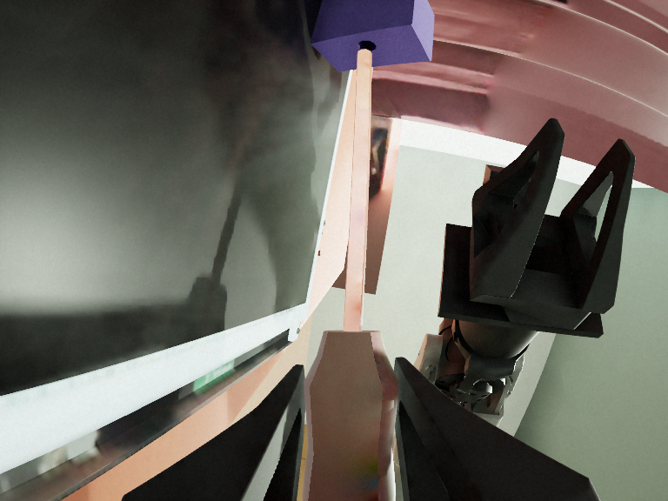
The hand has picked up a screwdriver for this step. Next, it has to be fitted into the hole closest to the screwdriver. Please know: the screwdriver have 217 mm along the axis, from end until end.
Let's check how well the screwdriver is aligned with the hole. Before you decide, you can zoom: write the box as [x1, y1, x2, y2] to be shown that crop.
[320, 0, 420, 100]
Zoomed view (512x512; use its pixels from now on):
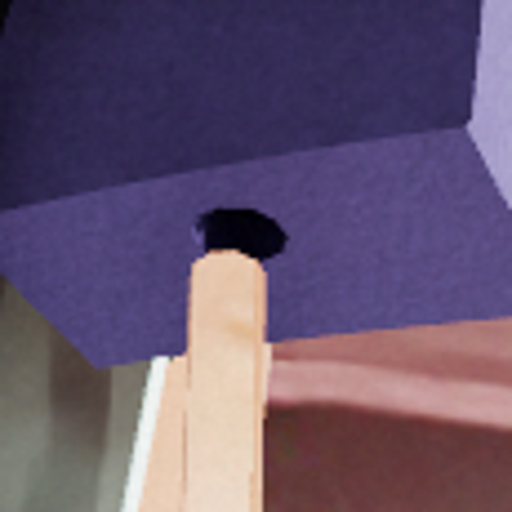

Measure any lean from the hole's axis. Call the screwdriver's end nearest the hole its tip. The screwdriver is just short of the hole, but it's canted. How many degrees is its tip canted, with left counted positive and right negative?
+7.6°

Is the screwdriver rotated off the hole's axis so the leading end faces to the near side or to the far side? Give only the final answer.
far side

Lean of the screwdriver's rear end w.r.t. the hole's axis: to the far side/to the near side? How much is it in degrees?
near side, 8.9°

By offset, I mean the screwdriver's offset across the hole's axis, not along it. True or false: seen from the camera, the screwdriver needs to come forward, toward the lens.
False

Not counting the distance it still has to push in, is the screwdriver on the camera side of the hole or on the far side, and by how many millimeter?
On the camera side, 3.5 mm.

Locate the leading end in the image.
(227, 274)

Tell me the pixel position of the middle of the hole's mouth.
(238, 235)

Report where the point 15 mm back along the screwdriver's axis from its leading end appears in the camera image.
(229, 411)

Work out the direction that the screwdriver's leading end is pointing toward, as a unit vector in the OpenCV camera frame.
[0.04, -0.98, 0.18]

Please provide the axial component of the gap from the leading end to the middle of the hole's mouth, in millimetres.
7.0 mm

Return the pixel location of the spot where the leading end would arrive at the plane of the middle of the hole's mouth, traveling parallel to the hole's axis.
(238, 210)

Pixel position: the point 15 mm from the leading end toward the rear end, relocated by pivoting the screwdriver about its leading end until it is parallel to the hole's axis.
(199, 424)

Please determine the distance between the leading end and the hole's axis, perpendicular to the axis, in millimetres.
3.6 mm
